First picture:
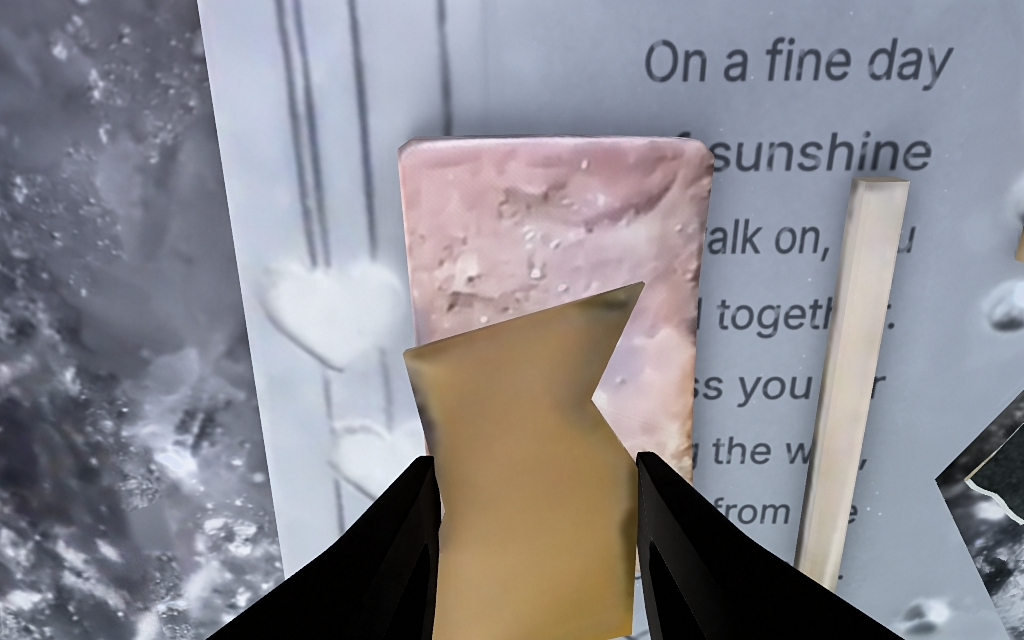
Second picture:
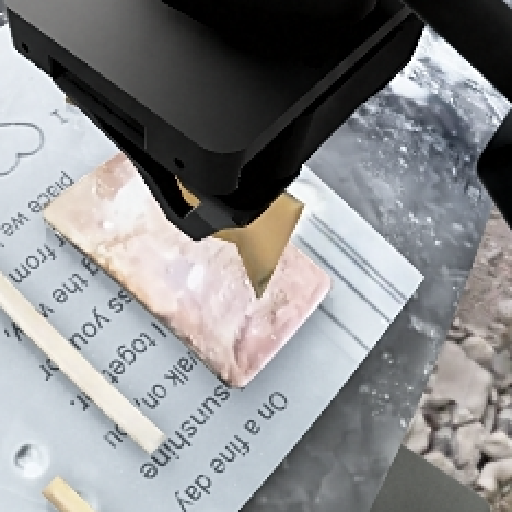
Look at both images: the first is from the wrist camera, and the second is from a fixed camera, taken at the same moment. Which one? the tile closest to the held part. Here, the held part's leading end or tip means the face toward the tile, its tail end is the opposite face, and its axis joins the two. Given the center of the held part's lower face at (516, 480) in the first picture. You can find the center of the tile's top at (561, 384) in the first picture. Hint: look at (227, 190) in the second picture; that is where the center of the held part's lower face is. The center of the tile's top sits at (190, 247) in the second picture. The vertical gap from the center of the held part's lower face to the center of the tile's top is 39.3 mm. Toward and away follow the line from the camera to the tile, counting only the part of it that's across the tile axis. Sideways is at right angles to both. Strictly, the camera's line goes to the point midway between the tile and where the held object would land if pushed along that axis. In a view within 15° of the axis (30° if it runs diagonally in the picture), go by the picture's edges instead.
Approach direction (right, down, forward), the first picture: [0.01, -0.34, 0.94]
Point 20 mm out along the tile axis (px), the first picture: (567, 426)
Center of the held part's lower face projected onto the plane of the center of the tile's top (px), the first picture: (517, 383)
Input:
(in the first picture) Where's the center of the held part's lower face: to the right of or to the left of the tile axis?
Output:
Left
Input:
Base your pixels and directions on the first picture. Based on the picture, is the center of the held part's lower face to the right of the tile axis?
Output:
No
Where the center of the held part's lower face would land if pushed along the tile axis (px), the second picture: (207, 232)
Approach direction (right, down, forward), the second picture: [-0.25, 0.40, 0.88]
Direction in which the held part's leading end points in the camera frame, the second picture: [-0.36, 0.29, 0.88]
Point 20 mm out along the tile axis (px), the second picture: (198, 228)
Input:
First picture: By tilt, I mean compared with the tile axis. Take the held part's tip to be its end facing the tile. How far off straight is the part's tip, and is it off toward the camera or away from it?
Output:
9°, away from the camera
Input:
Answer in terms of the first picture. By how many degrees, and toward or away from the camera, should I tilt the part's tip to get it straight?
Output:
9 degrees, toward the camera.
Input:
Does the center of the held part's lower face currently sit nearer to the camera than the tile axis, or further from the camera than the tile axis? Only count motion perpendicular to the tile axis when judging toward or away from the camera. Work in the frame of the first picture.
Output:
Nearer
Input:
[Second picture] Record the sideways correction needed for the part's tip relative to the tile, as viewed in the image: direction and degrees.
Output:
Right, 9°
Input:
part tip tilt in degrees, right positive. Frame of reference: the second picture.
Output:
-9
